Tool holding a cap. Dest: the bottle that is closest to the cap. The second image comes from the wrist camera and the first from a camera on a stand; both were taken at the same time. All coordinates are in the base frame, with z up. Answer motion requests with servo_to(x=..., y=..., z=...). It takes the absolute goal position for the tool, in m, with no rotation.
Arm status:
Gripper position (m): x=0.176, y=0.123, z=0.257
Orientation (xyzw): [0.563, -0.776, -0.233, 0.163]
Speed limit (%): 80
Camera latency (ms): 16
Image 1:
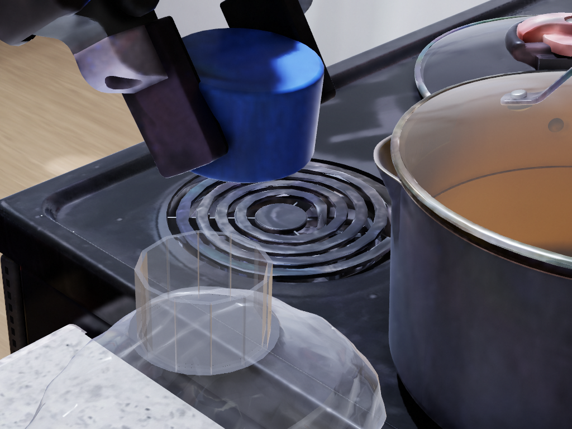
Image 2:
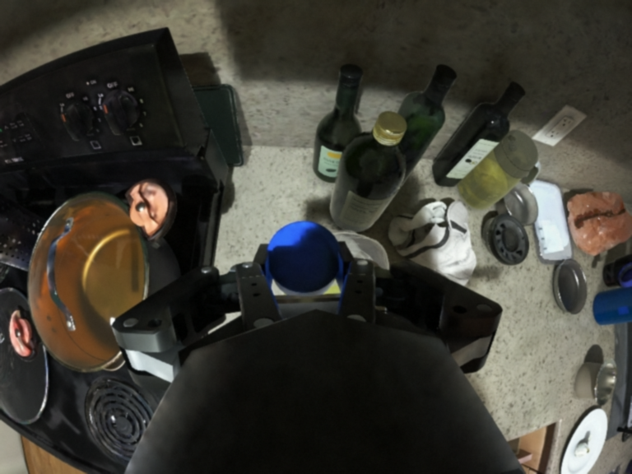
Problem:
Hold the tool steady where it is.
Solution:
servo_to(x=0.176, y=0.123, z=0.257)
